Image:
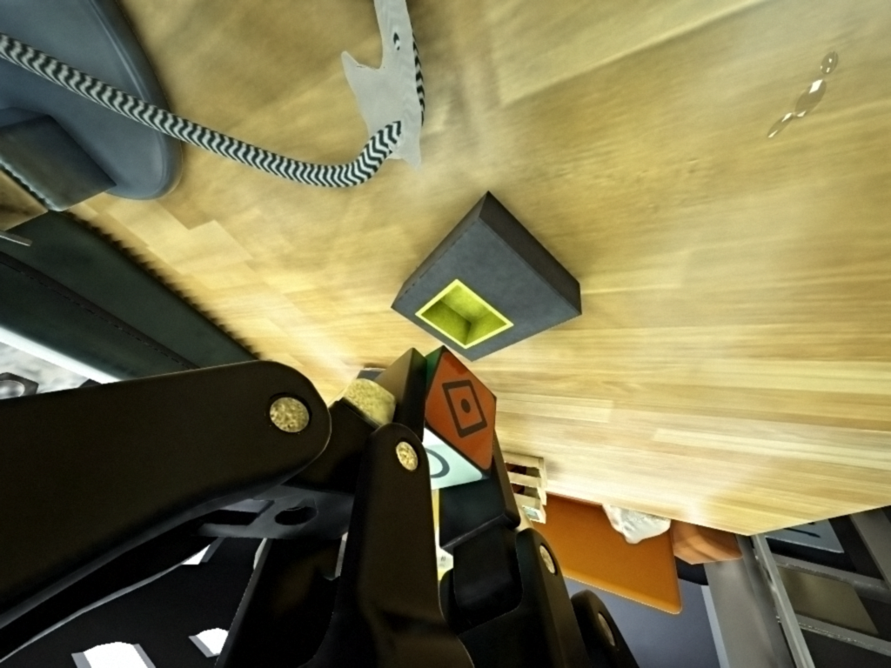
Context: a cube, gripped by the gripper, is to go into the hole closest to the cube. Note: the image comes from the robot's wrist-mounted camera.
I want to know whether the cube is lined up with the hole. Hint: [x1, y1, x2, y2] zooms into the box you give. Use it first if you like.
[270, 190, 600, 520]
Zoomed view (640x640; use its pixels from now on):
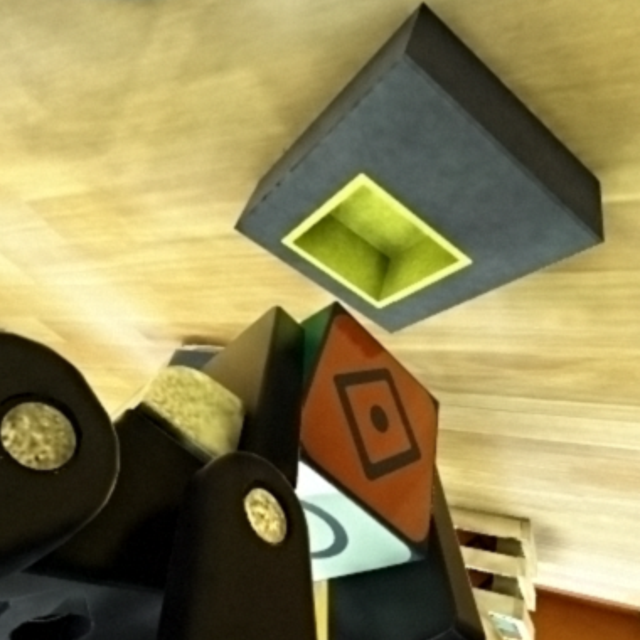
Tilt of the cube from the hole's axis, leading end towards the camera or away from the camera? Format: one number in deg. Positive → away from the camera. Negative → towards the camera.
+16
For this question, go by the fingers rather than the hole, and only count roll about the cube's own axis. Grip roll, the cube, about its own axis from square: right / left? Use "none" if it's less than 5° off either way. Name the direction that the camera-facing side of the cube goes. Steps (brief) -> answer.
Across its leading end, its midline runs from (280, 333) to (381, 425)
Square in the fingers, that would run from (280, 333) to (381, 425)
So it's rolled about 0°
Answer: none
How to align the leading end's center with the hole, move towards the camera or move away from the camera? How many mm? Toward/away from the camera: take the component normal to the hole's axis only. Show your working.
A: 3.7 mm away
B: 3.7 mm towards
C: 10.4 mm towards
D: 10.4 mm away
Leading end at (333, 381), hole at (371, 251)
Gap along the axis ≈ 43.2 mm
Pushed straight in, it lands at (380, 225)
Its miss has a component of 27.4 px towards the camera
Scale that way ≈ 2.63 px/mm
Offset = 27.4 / 2.63 = 10.4 mm
Answer: D
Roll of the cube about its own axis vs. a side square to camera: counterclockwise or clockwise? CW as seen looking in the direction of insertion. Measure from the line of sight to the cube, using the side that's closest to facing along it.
clockwise
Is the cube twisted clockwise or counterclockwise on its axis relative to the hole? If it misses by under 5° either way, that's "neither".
clockwise
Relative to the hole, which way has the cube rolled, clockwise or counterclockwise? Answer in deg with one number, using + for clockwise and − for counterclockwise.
+6
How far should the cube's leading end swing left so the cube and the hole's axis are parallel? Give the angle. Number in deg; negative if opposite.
0
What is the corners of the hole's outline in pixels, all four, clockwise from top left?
(291, 242), (363, 183), (460, 260), (378, 302)
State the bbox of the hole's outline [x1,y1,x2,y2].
[291, 183, 460, 302]
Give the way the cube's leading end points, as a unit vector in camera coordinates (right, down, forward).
[0.21, -0.58, 0.79]
